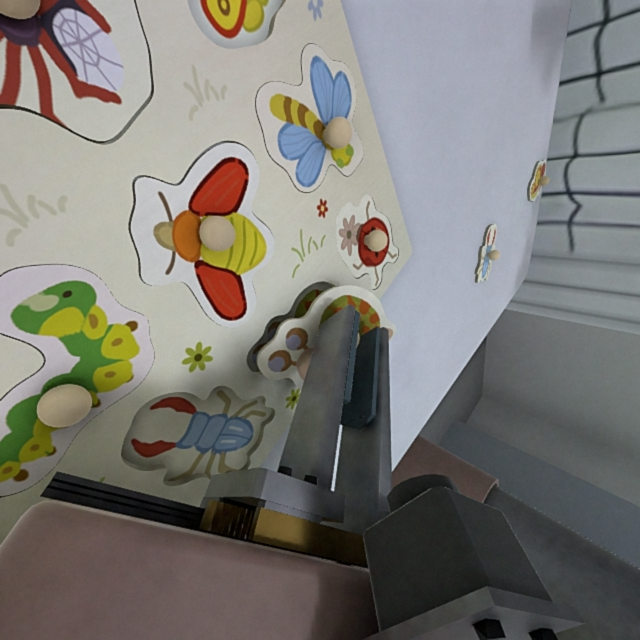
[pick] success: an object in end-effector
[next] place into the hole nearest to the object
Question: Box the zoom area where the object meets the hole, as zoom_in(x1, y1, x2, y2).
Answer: zoom_in(250, 200, 500, 450)
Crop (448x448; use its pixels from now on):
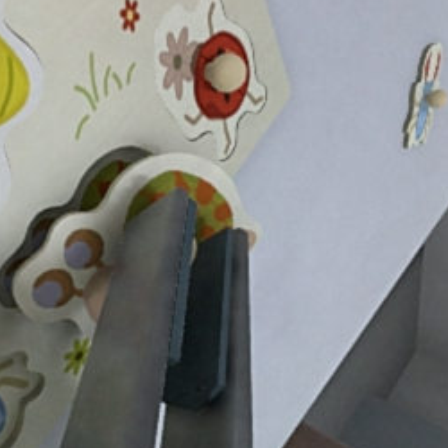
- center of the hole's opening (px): (101, 243)
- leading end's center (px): (142, 256)
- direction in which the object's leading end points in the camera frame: [-0.34, -0.15, 0.93]
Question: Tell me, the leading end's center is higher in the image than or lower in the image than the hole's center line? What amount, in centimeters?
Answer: higher, 0.12 cm
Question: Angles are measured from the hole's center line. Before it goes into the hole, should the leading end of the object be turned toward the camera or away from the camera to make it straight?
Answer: toward
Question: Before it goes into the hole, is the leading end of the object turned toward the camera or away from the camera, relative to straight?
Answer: away
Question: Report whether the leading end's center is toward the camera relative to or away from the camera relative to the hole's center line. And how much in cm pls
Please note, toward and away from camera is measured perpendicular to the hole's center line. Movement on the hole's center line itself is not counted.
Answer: toward, 0.05 cm
